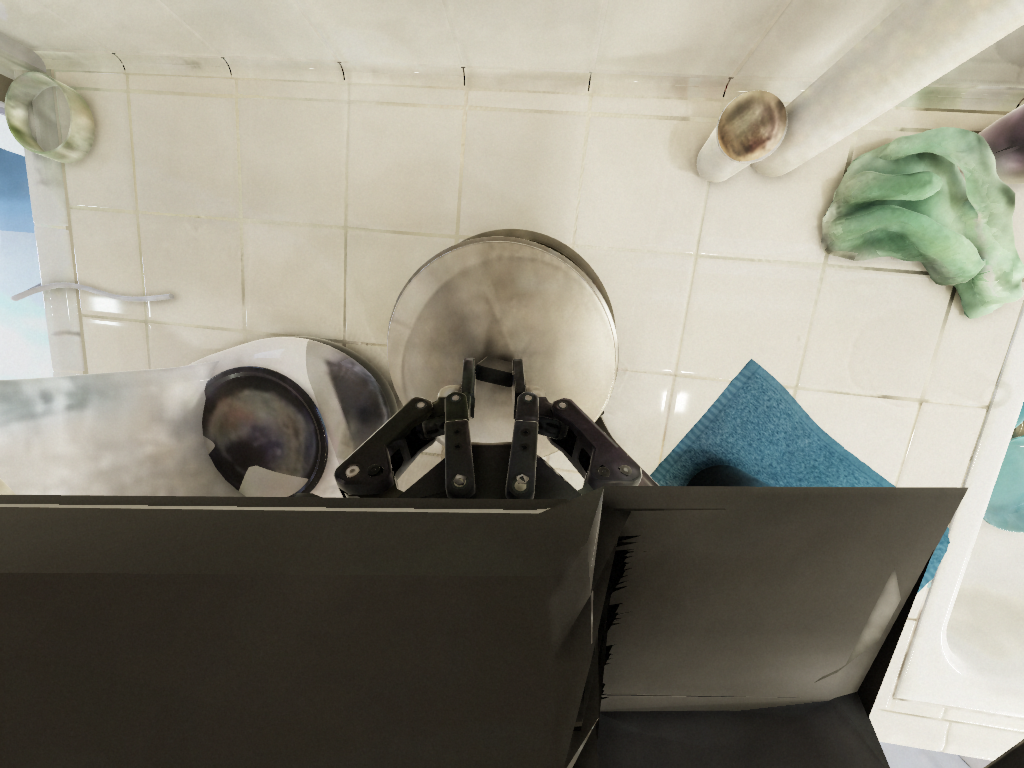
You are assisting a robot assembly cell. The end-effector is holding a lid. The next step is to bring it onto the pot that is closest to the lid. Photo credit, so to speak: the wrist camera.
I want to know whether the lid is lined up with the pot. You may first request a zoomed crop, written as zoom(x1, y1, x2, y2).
zoom(310, 70, 800, 560)
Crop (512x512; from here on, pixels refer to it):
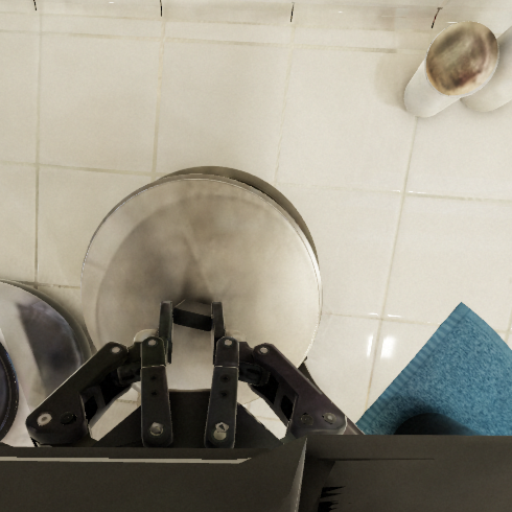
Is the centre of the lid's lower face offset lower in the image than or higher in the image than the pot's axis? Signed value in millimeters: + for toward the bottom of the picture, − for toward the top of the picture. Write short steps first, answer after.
Leading end at (199, 305), pot at (206, 284)
Gap along the axis ≈ 17.7 mm
Pushed straight on, it lands at (201, 303)
Its miss has a component of 18.7 px toward the bottom of the picture
Scale that way ≈ 1.29 px/mm
Offset = 18.7 / 1.29 = 14.5 mm
Answer: 14.5
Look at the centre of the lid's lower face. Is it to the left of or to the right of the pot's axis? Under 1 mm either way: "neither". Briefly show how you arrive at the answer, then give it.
Leading end at (199, 305), pot at (206, 284)
Gap along the axis ≈ 17.7 mm
Pushed straight on, it lands at (201, 303)
Its miss has a component of 4.9 px left
Scale that way ≈ 1.28 px/mm
Offset = 4.9 / 1.28 = 3.8 mm
Answer: left
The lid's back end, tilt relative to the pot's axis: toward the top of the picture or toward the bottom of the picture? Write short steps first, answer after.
Leading end at (199, 305)
30 mm back along its center line: (194, 316)
If it were straight, that would be at (193, 308)
The difference has a component of 8.0 px toward the bottom of the picture
At about 1.55 px/mm, that's 8.0 / 1.55 = 5.2 mm
Its back end leans asin(5.2 / 30) = 10° that way, so its leading end points toward the top of the picture
Answer: down
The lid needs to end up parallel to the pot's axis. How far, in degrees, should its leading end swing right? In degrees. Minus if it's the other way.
0
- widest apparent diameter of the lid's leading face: 244 px
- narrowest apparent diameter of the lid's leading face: 231 px
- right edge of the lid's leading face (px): (322, 305)
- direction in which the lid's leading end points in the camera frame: [0.07, -0.32, 0.95]
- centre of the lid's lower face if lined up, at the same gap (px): (204, 285)
